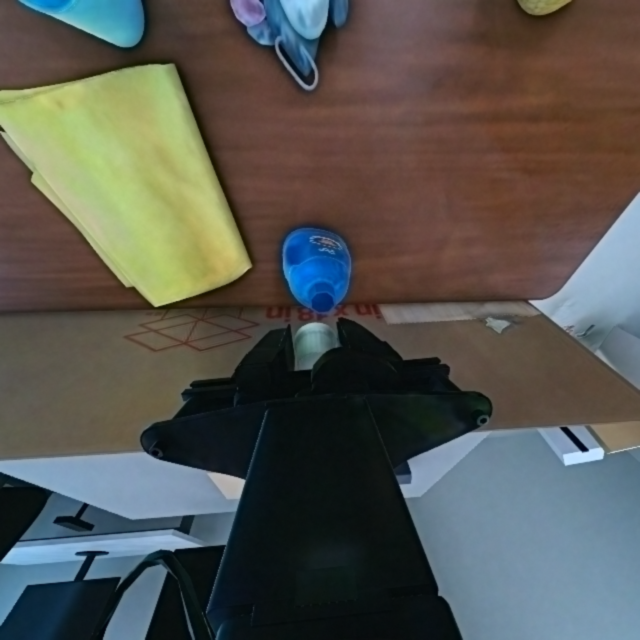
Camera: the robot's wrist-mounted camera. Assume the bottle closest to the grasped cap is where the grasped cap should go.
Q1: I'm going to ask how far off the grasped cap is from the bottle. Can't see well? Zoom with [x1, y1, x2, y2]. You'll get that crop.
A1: [240, 260, 380, 400]
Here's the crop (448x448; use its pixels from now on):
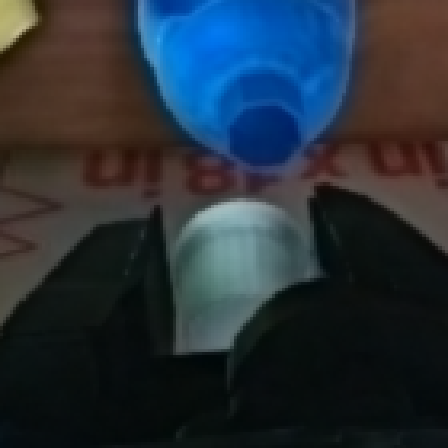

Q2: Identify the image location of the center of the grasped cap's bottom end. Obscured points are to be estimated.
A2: x=241, y=253

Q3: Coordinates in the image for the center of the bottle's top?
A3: x=264, y=136

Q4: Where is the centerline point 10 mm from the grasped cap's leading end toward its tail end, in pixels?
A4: x=243, y=287

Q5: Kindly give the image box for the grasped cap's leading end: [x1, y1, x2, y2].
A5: [174, 197, 307, 304]

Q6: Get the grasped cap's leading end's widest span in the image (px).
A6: 134

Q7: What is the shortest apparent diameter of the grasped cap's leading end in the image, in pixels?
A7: 106

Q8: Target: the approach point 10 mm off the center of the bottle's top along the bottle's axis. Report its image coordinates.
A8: x=268, y=162

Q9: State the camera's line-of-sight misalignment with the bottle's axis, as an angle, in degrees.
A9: 33

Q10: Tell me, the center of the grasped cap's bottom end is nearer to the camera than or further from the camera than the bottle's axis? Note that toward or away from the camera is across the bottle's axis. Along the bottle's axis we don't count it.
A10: Further
